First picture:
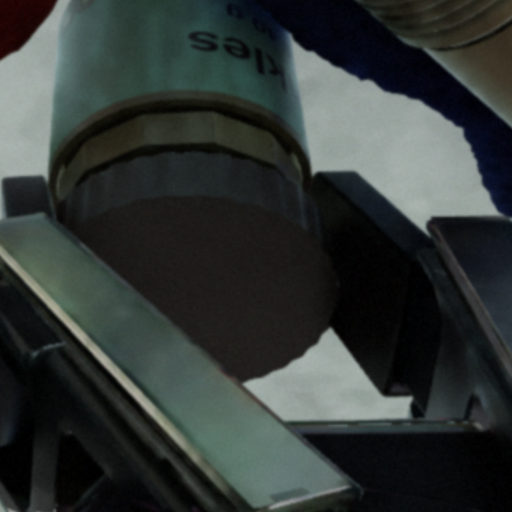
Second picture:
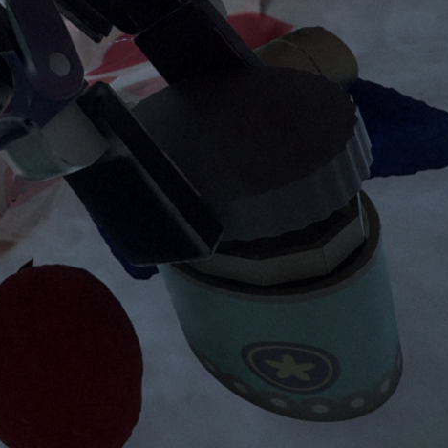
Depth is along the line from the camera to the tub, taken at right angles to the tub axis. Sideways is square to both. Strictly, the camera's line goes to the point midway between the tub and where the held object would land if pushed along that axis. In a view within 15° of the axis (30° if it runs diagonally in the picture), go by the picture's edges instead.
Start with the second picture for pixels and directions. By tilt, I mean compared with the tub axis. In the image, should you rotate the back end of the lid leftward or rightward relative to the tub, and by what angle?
Rightward, 6°
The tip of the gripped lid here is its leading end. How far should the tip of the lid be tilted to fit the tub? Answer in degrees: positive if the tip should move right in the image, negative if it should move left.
-6°
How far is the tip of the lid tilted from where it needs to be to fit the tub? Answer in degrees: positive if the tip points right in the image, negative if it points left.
+6°
